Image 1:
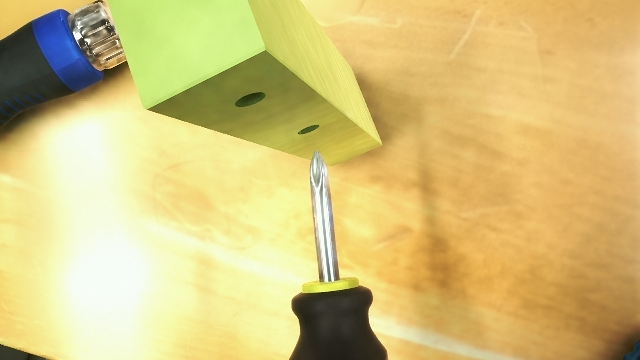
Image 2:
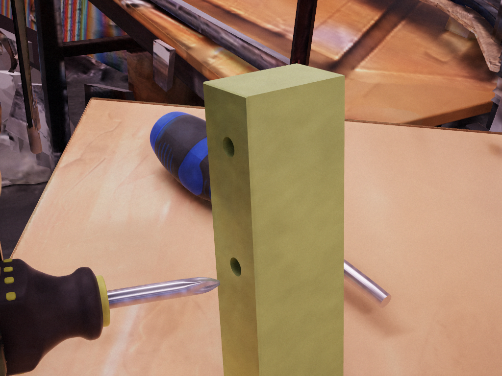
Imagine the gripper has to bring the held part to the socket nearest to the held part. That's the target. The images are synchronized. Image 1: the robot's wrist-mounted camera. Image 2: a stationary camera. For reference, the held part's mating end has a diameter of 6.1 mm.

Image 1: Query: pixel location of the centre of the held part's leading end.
[316, 151]
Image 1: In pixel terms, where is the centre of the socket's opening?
[308, 129]
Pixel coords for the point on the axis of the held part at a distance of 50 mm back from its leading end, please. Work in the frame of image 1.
[332, 319]
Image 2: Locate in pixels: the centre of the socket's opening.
[235, 267]
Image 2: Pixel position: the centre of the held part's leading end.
[219, 282]
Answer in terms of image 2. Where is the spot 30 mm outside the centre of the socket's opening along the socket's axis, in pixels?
[157, 295]
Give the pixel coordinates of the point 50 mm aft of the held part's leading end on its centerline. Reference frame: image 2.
[70, 305]
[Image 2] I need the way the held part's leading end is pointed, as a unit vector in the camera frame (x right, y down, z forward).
[0.94, -0.11, 0.32]
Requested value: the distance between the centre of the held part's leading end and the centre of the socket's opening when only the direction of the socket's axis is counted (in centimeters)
0.61 cm
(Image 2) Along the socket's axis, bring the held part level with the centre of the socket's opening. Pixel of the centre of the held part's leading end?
[234, 276]
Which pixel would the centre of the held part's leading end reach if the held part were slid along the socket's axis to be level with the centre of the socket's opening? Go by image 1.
[309, 133]
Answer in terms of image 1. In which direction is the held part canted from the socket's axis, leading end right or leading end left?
Right
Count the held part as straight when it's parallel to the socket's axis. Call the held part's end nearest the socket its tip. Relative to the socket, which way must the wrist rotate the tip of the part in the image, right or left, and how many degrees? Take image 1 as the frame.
Left, 15 degrees
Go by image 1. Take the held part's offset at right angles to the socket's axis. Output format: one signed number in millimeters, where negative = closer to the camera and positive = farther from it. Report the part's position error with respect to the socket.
4.5
